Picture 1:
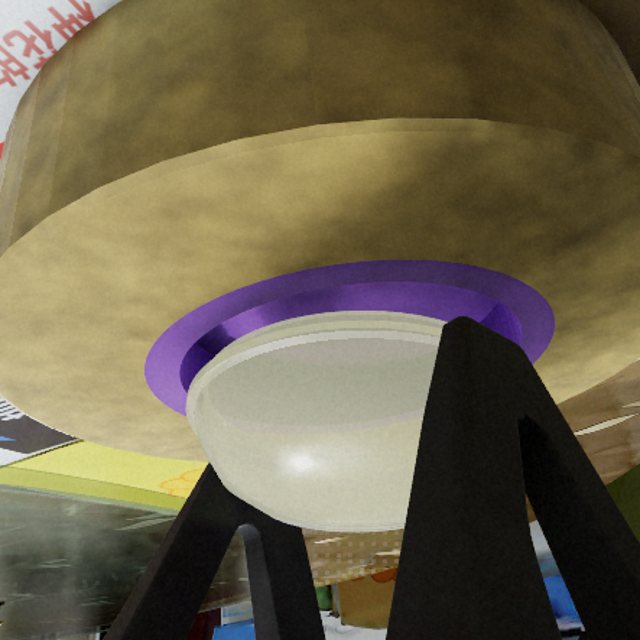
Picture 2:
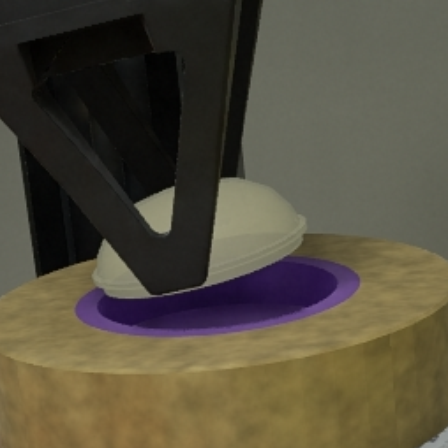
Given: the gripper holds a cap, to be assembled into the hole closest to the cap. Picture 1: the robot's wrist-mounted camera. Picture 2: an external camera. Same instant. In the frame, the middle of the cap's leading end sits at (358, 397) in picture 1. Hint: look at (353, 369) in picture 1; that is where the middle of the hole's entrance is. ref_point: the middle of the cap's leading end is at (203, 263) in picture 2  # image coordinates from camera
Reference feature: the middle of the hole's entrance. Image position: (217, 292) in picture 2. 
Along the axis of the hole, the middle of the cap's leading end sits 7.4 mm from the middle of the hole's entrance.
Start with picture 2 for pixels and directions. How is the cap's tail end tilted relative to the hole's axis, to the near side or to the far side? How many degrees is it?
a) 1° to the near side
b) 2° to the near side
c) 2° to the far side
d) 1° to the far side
c
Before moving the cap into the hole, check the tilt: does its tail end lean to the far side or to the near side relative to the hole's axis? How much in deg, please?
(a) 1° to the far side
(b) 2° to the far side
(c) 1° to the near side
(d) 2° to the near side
b
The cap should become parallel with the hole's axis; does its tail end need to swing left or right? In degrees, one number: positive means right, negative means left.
+9
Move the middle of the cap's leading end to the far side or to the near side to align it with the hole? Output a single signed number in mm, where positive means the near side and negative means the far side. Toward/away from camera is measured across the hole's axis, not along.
+3.9
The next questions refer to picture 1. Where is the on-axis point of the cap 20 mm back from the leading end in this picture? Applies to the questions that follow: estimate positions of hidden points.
(360, 513)
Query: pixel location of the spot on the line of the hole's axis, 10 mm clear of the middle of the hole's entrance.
(360, 420)
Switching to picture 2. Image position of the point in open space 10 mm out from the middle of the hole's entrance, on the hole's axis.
(213, 256)
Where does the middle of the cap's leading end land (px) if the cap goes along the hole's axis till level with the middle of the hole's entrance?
(205, 289)
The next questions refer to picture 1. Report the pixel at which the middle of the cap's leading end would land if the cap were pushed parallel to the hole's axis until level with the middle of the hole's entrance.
(353, 359)
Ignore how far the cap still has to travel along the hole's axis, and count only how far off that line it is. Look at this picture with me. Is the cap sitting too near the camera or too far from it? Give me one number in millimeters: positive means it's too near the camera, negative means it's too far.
+4.8 mm
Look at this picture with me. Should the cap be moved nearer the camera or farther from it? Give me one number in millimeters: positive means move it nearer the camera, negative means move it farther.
-4.8 mm
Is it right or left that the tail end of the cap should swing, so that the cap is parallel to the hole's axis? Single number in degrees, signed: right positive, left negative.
+6
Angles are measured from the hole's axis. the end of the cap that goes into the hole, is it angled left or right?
right
